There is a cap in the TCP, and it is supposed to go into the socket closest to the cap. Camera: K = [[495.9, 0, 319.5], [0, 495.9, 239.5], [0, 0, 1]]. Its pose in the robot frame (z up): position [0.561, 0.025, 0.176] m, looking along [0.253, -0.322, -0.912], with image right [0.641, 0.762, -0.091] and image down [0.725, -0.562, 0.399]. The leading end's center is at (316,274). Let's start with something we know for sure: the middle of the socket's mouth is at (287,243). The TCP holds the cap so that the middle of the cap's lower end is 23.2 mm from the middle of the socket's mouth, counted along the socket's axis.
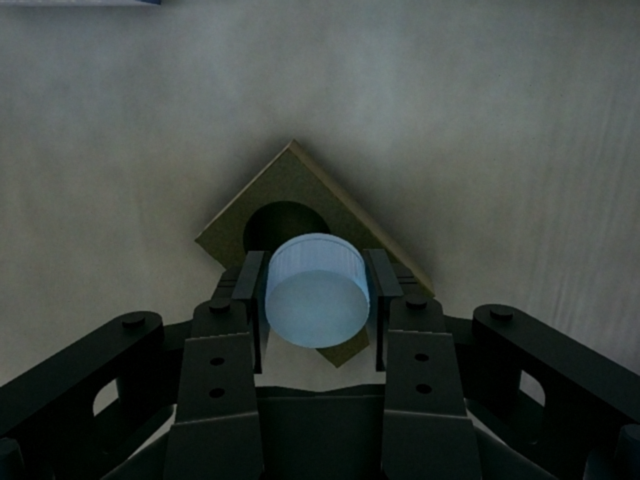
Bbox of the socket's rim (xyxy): [242, 200, 332, 283]
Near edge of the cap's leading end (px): (330,234)
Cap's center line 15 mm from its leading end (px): (317,305)
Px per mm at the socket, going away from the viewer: 2.5
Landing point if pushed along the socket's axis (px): (323,243)
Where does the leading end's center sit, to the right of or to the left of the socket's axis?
Right
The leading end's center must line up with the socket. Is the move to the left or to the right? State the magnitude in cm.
Left, 1.23 cm
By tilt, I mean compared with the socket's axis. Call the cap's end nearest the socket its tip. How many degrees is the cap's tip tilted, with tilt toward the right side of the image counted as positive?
-8°
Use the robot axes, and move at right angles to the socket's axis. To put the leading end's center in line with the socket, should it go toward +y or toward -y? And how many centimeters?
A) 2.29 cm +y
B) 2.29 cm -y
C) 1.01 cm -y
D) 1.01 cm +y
C
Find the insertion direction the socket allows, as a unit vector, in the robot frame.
[0.00, 0.00, -1.00]
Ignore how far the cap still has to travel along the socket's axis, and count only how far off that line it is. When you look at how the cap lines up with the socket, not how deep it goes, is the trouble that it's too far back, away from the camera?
No
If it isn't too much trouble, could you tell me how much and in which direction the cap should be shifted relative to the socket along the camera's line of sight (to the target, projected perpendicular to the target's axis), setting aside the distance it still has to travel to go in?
3.9 mm away from the camera
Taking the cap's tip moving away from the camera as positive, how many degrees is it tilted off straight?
-7°
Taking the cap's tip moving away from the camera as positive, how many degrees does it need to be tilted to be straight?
7°
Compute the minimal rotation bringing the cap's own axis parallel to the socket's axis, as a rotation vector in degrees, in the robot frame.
[-1, -11, 0]
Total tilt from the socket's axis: 11°
